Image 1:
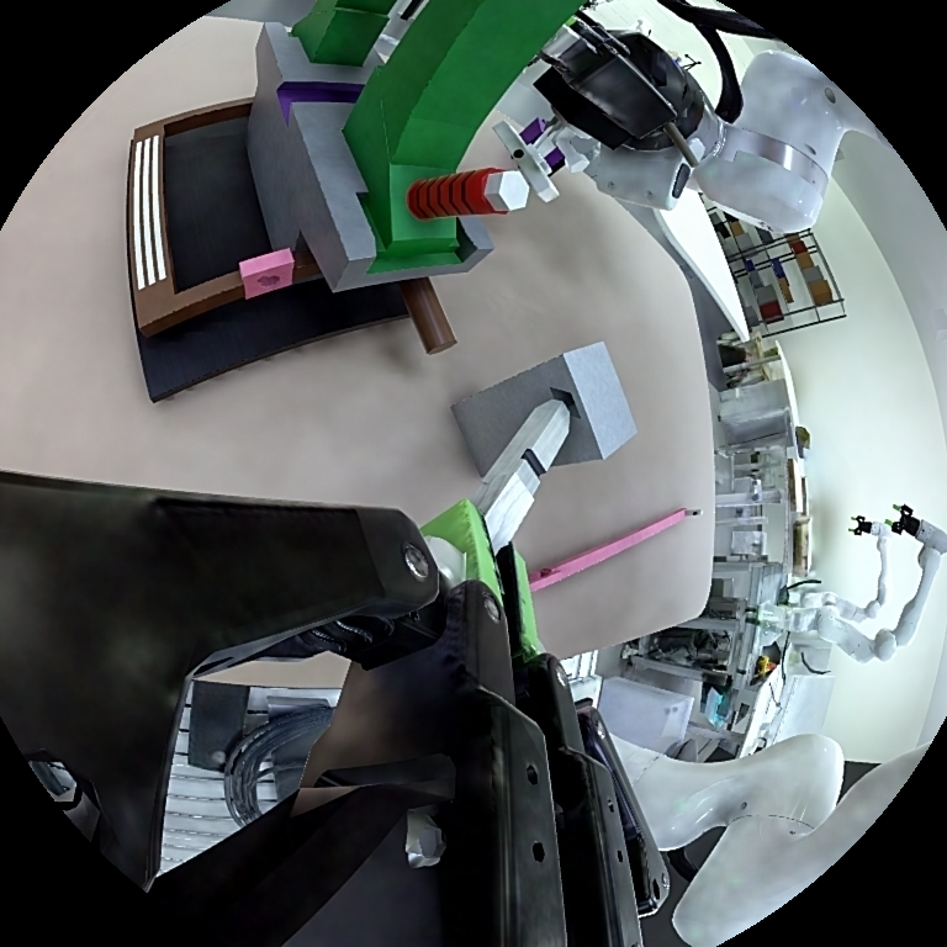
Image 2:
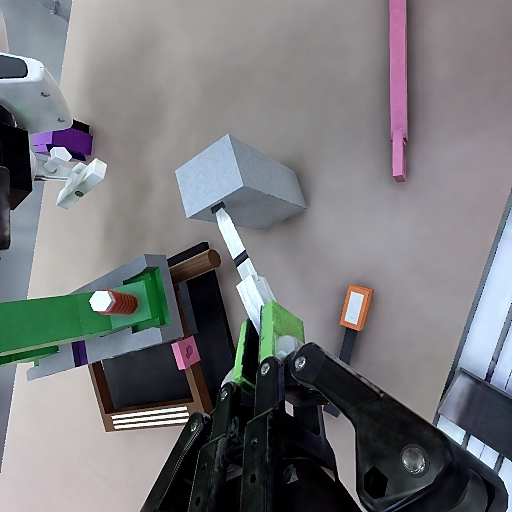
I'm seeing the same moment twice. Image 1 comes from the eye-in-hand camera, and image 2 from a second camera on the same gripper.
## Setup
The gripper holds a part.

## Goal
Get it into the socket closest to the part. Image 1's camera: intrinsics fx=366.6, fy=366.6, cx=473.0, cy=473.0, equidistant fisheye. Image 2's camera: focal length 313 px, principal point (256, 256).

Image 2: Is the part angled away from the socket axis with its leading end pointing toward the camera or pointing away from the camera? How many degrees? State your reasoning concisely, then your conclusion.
If it were straight, the part would be seen about 69° from end-on
It's seen about 52° from end-on
Its back end leans 69 - 52 = 17° toward the camera, so its leading end points away from the camera
=> Away, 17 degrees
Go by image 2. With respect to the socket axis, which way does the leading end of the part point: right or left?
Left
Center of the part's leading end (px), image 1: (561, 406)
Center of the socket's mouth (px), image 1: (565, 402)
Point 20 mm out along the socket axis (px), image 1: (537, 416)
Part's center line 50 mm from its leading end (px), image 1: (513, 479)
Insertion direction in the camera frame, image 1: [0.73, -0.42, 0.54]
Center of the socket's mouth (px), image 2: (217, 207)
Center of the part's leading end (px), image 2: (219, 212)
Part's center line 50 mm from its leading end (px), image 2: (247, 274)
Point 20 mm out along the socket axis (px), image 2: (225, 235)
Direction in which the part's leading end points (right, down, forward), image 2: [-0.39, -0.79, 0.47]
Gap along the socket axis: 3.4 mm
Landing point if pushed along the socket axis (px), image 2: (218, 207)
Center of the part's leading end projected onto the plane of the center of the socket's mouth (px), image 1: (565, 403)
